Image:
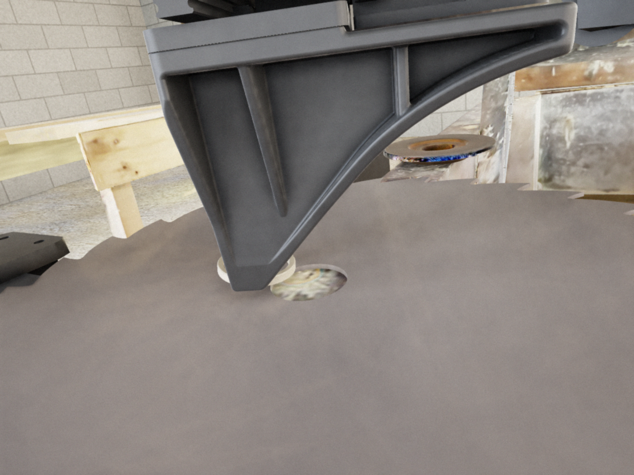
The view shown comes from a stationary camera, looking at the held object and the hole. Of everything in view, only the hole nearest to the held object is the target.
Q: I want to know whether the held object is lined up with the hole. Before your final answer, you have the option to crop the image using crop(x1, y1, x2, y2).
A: crop(190, 90, 520, 420)
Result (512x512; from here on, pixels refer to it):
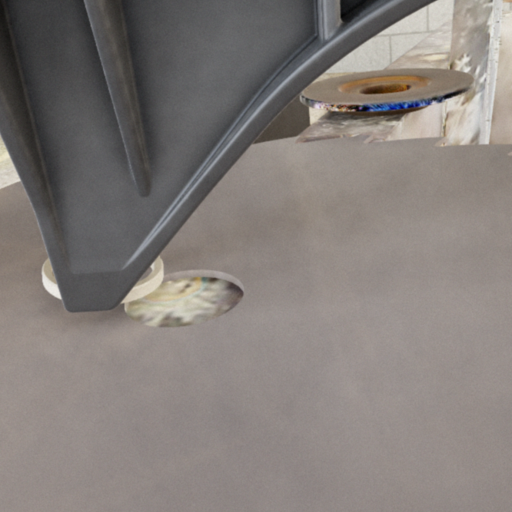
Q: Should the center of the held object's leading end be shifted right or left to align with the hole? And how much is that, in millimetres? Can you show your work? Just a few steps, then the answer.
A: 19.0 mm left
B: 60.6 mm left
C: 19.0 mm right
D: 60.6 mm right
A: Leading end at [103, 276], hole at [183, 296]
Gap along the axis ≈ 7.1 mm
Pushed straight in, it lands at [108, 300]
Its miss has a component of 74.4 px left
Scale that way ≈ 3.92 px/mm
Offset = 74.4 / 3.92 = 19.0 mm
Answer: C
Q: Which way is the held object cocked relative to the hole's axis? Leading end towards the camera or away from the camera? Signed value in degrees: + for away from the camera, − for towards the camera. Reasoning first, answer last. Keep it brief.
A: Leading end at [103, 276]
10 mm back along its center line: [102, 240]
If it were straight, that would be at [96, 240]
The difference has a component of 0.8 px towards the camera
At about 1.43 px/mm, that's 0.8 / 1.43 = 0.6 mm
Its back end leans asin(0.6 / 10) = 3° that way, so its leading end points away from the camera
Answer: 3
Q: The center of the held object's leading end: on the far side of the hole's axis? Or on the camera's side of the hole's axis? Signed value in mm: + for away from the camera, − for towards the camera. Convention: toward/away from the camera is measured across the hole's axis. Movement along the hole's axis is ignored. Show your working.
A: Leading end at [103, 276], hole at [183, 296]
Gap along the axis ≈ 7.1 mm
Pushed straight in, it lands at [108, 300]
Its miss has a component of 10.1 px away from the camera
Scale that way ≈ 1.74 px/mm
Offset = 10.1 / 1.74 = 5.8 mm
Answer: 5.8
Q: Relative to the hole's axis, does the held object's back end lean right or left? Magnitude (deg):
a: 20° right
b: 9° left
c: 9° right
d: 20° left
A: c
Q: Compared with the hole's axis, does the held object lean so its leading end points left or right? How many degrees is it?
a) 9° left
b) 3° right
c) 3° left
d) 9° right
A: a
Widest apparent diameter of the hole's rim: 120 px
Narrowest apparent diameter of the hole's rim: 55 px
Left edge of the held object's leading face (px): [42, 279]
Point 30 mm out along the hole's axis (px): [165, 184]
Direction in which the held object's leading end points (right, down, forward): [-0.02, 0.92, 0.39]
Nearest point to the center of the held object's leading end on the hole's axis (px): [179, 271]
